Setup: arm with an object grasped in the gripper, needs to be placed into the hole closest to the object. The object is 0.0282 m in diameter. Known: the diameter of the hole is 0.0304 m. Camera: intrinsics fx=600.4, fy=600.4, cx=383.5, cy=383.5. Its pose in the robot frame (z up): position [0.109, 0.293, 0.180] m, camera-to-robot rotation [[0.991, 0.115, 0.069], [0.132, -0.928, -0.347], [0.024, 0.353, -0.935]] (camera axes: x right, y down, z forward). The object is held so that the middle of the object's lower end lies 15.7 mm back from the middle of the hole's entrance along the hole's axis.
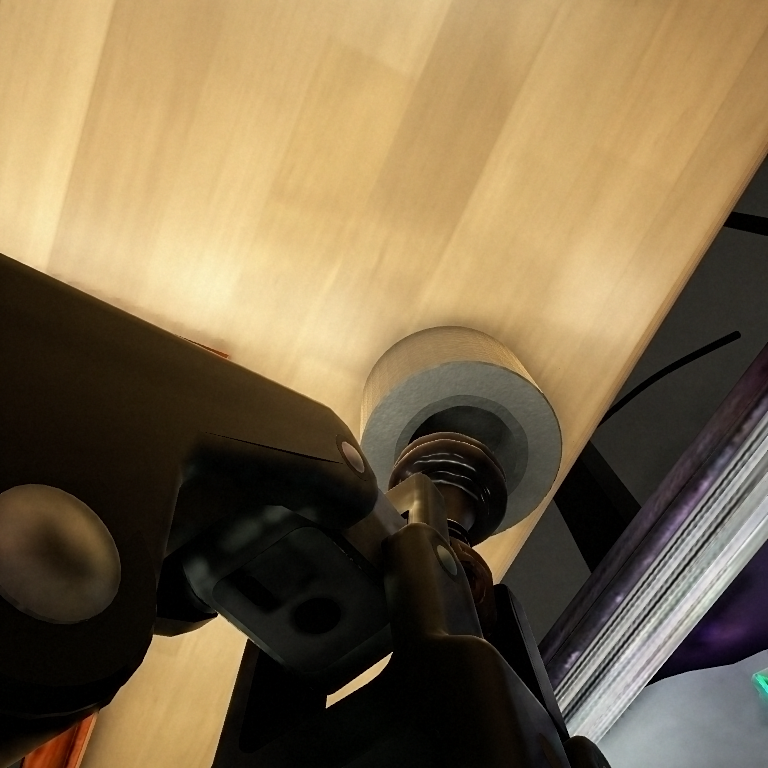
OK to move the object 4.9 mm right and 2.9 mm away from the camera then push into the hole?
Not yet. Tilt the object's rear end 9° right and 5° away from the camera, pivoting on its leading end. Then make that move, and slide it straight in.
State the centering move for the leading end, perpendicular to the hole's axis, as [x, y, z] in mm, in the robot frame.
[5.7, -0.7, 0.0]
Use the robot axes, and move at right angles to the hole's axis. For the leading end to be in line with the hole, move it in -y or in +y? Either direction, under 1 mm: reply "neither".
neither
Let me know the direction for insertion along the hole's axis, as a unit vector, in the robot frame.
[0.00, 0.00, -1.00]
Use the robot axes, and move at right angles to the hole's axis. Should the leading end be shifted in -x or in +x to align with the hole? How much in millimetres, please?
5.7 mm +x
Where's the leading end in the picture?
(448, 482)
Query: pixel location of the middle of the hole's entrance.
(461, 457)
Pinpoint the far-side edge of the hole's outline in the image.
(474, 504)
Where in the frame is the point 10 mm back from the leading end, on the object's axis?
(446, 502)
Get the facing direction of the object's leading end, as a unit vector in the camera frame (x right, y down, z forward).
[0.15, -0.31, 0.94]
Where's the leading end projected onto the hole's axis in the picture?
(470, 487)
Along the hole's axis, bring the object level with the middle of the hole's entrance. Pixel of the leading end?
(441, 453)
